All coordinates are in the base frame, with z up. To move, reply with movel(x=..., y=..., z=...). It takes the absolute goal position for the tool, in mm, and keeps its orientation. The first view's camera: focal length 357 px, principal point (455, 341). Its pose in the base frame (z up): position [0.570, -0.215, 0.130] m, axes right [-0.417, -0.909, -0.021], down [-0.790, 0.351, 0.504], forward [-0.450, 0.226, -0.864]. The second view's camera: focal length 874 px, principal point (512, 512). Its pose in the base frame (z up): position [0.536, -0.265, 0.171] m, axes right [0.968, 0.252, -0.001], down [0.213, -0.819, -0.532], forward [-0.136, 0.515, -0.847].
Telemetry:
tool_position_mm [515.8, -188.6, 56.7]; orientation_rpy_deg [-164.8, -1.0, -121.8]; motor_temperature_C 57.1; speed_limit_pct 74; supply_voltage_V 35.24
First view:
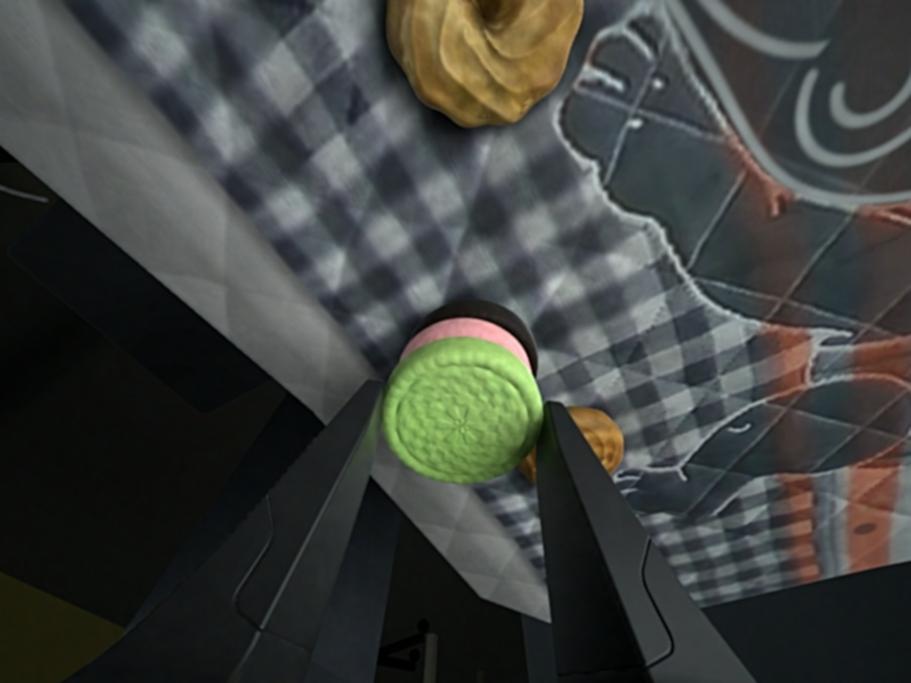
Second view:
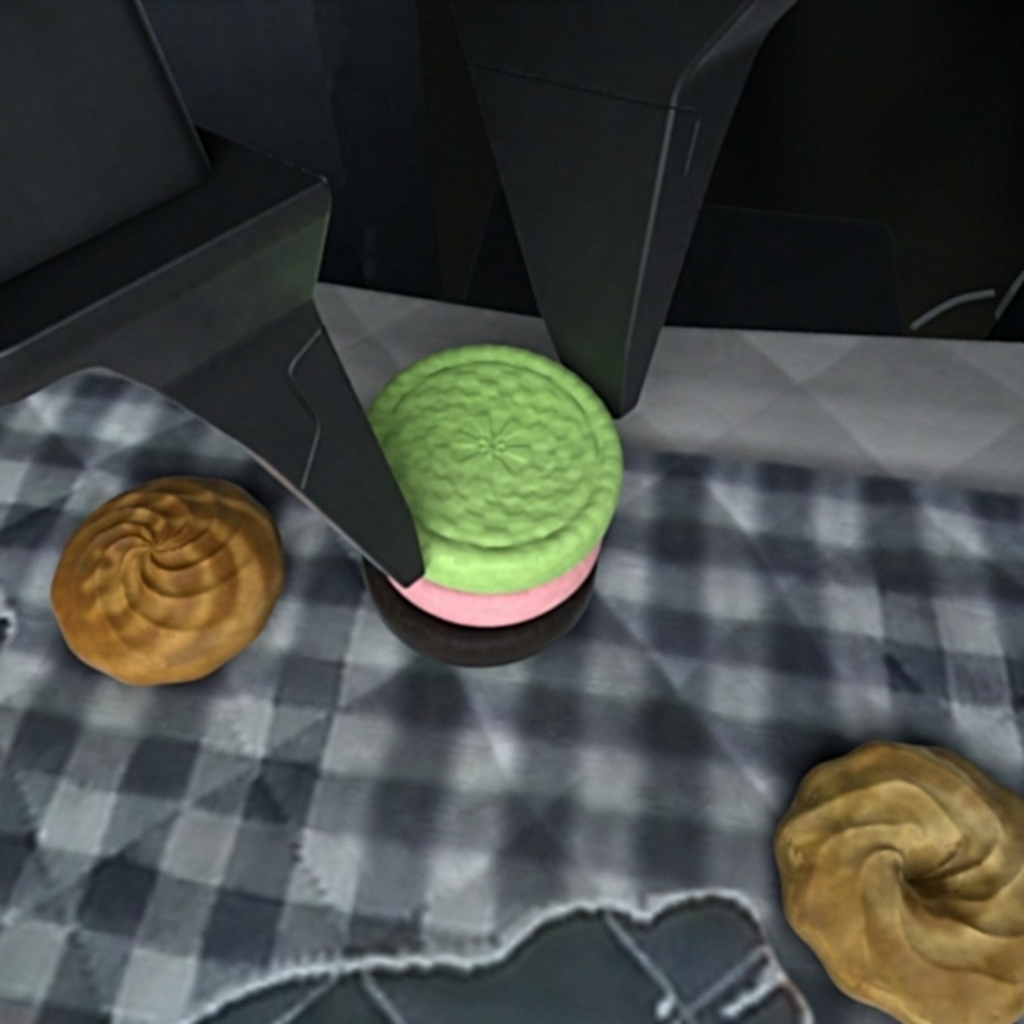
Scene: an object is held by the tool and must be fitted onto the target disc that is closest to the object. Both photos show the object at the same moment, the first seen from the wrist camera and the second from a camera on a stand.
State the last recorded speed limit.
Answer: 74%
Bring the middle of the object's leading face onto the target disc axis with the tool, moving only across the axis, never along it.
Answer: movel(x=515.8, y=-189.2, z=56.7)
